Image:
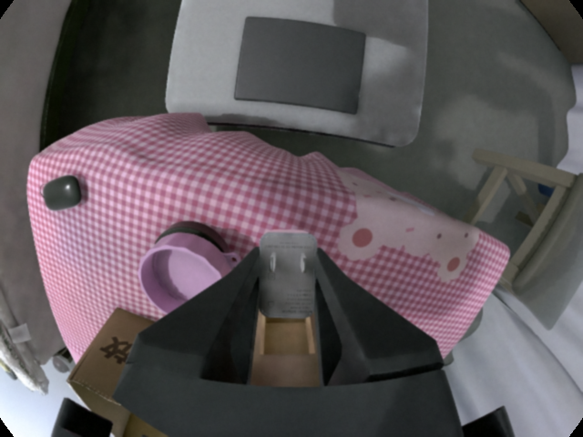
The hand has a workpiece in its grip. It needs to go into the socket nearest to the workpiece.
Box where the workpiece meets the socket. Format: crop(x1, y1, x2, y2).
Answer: crop(150, 210, 340, 400)
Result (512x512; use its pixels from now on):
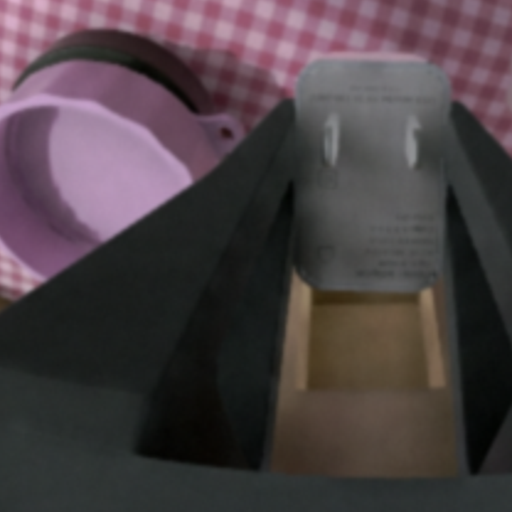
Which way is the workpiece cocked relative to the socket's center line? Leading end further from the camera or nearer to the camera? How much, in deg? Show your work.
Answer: If it were straight, the workpiece would be seen about 49° from end-on
It's seen about 71° from end-on
Its back end leans 71 - 49 = 22° further from the camera, so its leading end points nearer to the camera
=> nearer, 22°
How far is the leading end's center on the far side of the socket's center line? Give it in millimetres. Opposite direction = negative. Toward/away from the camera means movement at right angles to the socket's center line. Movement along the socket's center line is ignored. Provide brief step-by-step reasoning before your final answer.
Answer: Leading end at (368, 251), socket at (367, 306)
Gap along the axis ≈ 16.3 mm
Pushed straight in, it lands at (368, 305)
Its miss has a component of 0.3 px further from the camera
Scale that way ≈ 3.19 px/mm
Offset = 0.3 / 3.19 = 0.1 mm
=> 0.1
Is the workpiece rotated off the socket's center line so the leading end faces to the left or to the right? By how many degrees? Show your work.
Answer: Leading end at (368, 251)
30 mm back along its center line: (372, 107)
If it were straight, that would be at (368, 126)
The difference has a component of 3.3 px to the right
At about 5.28 px/mm, that's 3.3 / 5.28 = 0.6 mm
Its back end leans asin(0.6 / 30) = 1° that way, so its leading end points to the left
=> left, 1°
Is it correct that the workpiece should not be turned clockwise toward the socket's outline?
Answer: Yes
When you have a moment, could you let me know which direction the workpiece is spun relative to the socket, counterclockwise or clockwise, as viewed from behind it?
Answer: Clockwise
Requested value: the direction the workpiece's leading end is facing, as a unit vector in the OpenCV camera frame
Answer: [-0.03, 1.00, -0.02]
